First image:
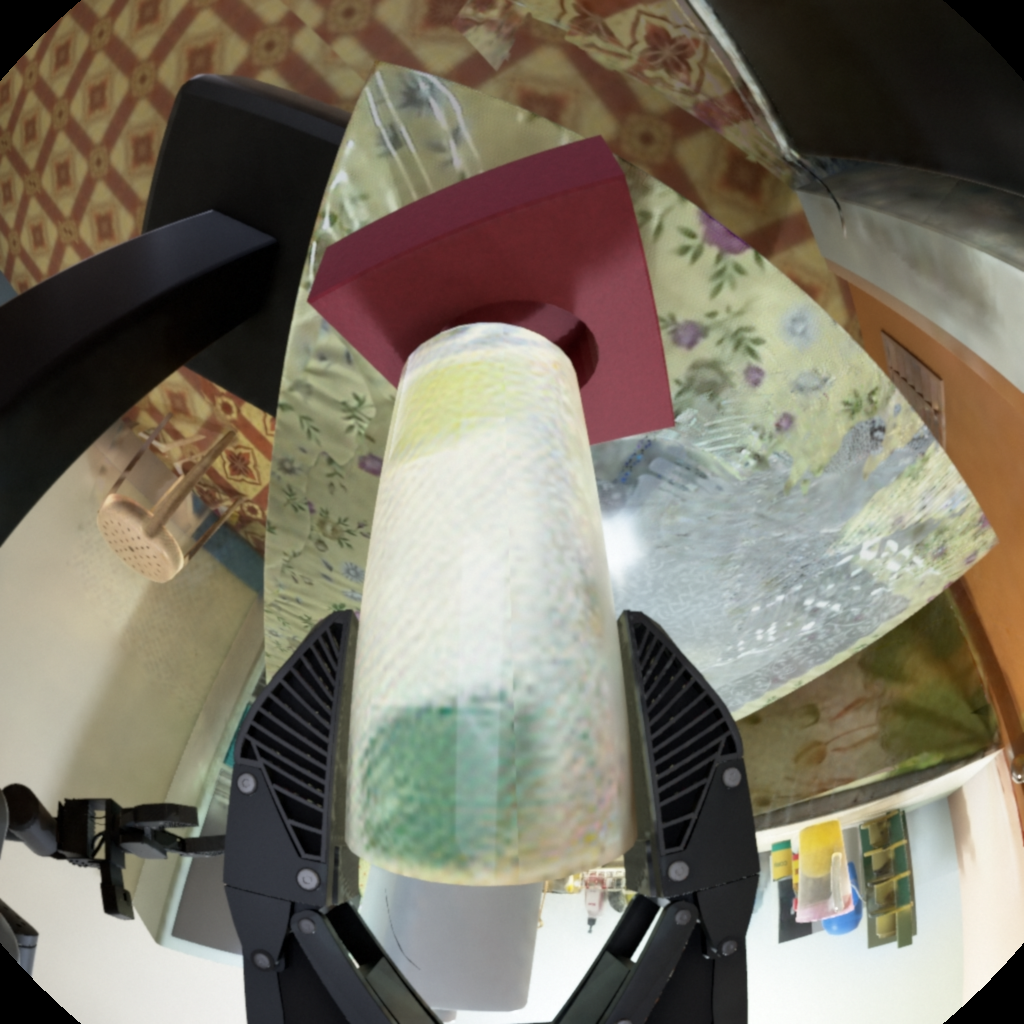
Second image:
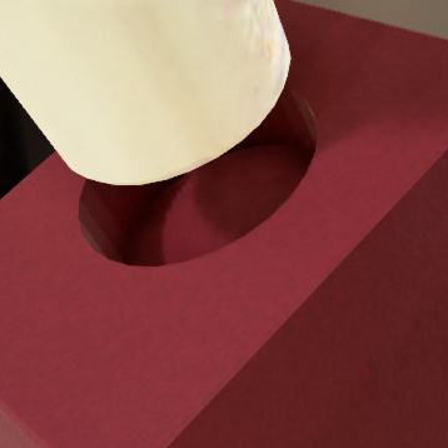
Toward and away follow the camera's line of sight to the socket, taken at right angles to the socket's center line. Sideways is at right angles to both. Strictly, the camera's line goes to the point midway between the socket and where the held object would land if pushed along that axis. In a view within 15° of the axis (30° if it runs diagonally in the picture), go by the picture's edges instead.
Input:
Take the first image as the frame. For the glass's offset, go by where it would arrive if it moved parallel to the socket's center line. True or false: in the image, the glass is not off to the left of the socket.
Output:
False

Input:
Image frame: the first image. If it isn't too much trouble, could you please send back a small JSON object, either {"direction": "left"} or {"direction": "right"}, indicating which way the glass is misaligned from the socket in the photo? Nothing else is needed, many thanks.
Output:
{"direction": "left"}

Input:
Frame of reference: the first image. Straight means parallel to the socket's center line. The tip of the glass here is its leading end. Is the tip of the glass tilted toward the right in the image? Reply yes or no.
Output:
yes

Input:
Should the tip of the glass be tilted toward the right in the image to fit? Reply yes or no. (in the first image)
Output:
no

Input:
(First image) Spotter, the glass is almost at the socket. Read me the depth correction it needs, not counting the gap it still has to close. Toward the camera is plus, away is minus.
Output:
-3.8 mm

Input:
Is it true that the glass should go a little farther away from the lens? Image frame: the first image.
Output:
Yes
